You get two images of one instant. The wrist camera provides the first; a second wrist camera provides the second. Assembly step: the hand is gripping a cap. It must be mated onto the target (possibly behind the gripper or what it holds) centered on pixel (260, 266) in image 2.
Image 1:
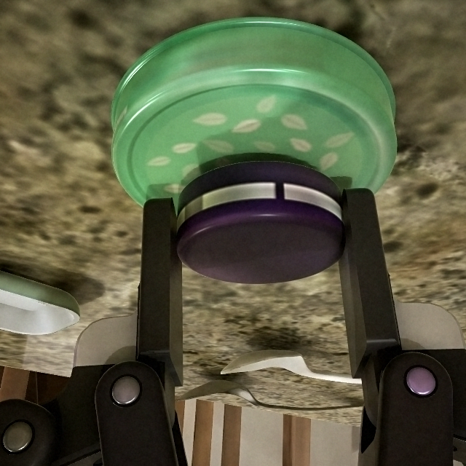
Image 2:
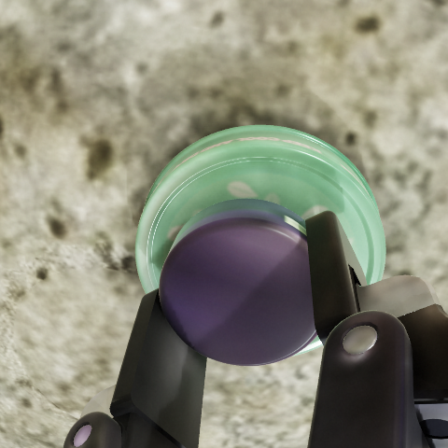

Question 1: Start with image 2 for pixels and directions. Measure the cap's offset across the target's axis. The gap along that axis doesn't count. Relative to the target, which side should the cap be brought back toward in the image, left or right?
Right

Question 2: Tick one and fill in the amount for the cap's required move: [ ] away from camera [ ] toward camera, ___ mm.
Away from camera, 2.5 mm

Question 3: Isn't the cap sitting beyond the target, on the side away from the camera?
No

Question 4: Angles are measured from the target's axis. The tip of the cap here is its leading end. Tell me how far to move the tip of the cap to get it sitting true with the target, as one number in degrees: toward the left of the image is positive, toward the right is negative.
2°

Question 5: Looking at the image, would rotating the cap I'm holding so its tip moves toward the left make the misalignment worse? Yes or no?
No

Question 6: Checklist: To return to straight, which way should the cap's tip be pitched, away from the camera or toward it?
The tip should be pitched 2° toward the camera.
